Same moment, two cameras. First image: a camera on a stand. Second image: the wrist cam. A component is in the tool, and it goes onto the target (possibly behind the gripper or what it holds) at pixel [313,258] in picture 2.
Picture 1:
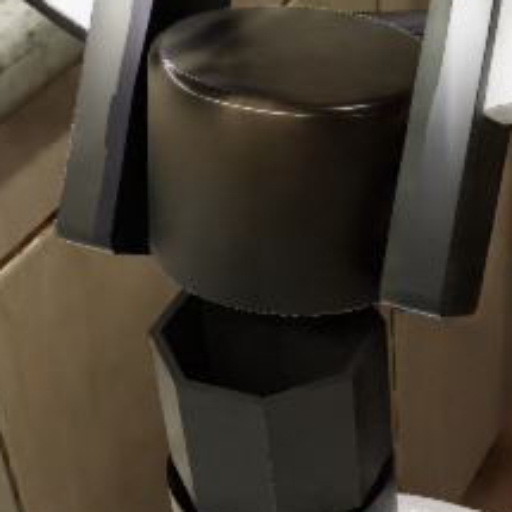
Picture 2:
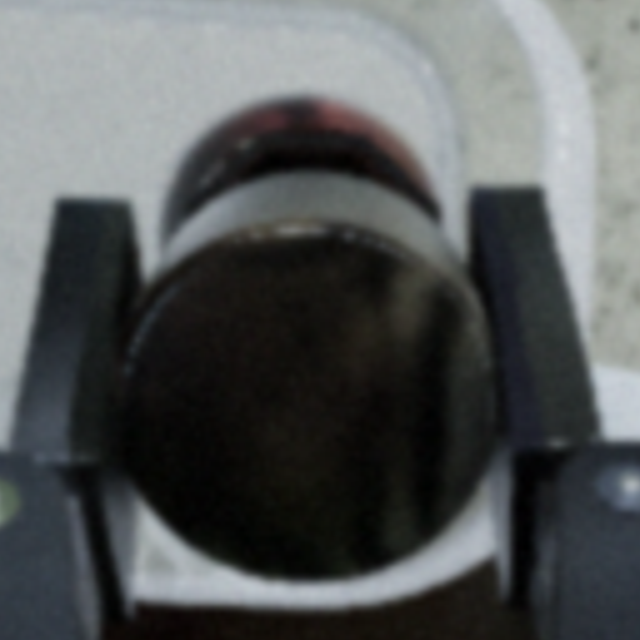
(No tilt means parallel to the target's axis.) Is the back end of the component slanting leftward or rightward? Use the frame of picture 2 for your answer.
It slants leftward.
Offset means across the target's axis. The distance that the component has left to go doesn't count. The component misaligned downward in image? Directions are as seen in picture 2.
Yes
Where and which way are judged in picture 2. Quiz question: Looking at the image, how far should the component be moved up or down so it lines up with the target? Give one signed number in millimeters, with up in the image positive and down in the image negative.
+7.6 mm
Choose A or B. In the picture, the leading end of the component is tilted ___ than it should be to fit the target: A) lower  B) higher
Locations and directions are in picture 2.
B
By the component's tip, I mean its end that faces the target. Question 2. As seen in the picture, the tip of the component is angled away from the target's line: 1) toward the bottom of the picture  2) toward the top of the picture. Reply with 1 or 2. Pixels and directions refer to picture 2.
2
